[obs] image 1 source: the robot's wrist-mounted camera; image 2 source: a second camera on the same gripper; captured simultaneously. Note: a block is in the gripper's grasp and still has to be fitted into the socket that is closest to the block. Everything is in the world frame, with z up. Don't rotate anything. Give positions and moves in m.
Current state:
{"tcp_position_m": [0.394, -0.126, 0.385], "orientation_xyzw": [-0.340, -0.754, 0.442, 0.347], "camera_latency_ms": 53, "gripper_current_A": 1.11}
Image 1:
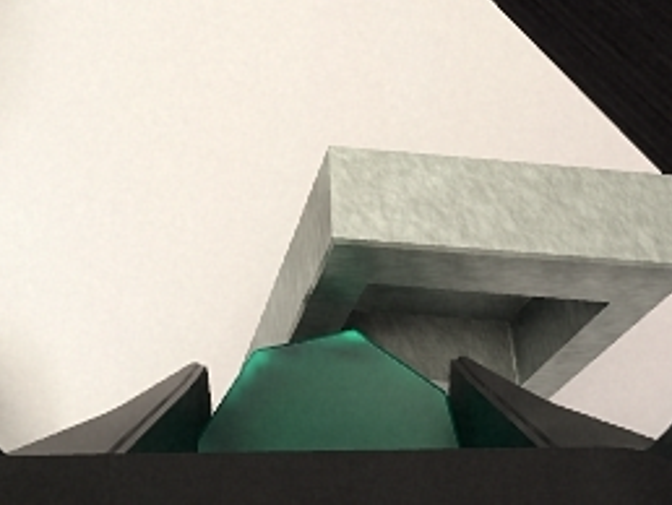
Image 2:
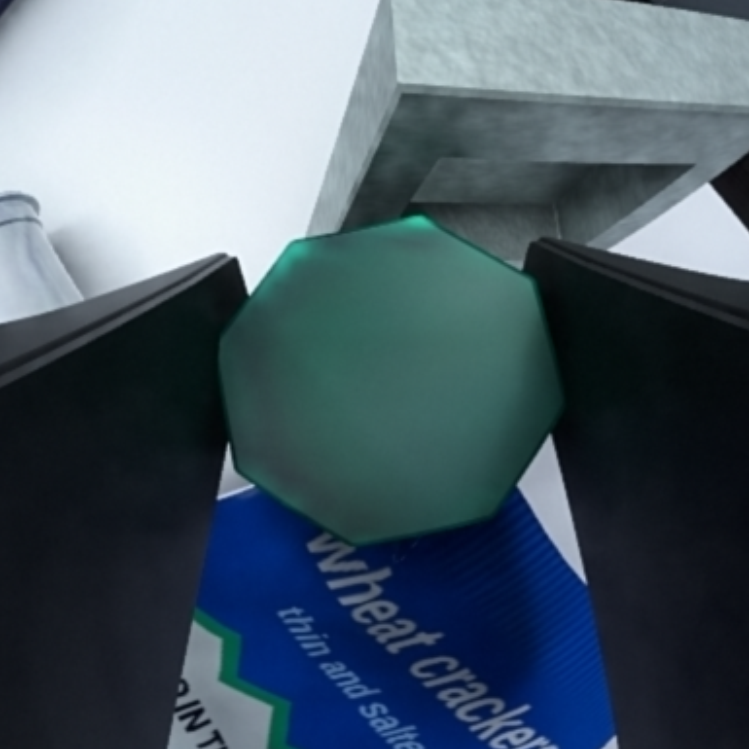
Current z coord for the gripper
0.385 m
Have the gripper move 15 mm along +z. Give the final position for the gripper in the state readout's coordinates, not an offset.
[0.394, -0.126, 0.400]
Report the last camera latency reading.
53 ms
